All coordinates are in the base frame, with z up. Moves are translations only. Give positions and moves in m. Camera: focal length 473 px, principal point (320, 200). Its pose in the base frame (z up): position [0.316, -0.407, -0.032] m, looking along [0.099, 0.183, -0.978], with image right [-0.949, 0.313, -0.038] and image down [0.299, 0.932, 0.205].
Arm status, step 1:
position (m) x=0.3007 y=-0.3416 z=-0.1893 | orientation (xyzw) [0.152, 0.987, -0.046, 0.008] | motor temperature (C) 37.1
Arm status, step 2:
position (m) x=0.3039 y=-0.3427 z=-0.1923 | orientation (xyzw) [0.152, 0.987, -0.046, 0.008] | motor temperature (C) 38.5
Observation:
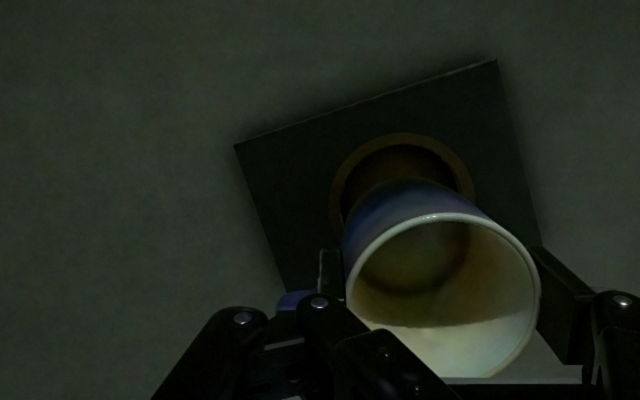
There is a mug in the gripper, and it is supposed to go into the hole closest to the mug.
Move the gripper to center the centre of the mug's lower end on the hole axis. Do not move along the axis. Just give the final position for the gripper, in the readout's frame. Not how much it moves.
x=0.3000 y=-0.3484 z=-0.1923
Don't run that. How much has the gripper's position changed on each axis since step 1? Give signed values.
x=0.0032 y=-0.0011 z=-0.0030
